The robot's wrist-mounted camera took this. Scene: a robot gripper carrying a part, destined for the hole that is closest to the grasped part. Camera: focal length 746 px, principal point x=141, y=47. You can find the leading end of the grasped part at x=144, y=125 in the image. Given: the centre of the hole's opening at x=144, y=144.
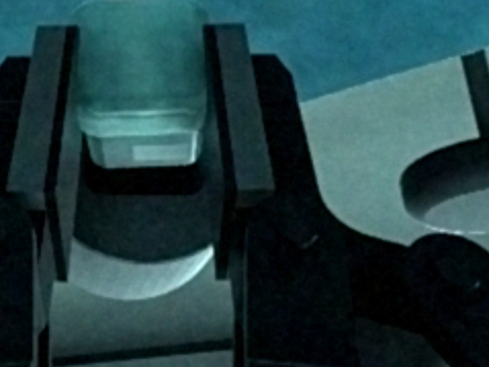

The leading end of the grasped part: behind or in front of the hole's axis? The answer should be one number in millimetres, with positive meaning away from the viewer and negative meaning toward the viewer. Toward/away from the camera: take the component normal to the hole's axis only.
2
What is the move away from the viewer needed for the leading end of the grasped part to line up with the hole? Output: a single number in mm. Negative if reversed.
-2
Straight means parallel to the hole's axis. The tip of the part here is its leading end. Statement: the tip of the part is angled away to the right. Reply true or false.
true
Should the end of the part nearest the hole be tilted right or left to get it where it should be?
left
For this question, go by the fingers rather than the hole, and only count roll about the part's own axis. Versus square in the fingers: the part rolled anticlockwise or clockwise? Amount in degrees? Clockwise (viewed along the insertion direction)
1.7° anticlockwise
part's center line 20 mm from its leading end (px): x=141, y=81
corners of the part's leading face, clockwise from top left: x=91, y=88, x=195, y=83, x=201, y=165, x=91, y=170
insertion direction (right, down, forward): [-0.12, 0.49, 0.87]
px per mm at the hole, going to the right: 4.7
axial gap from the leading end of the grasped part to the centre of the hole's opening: 4 mm
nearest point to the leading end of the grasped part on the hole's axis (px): x=146, y=136
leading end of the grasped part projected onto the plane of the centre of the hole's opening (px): x=142, y=133
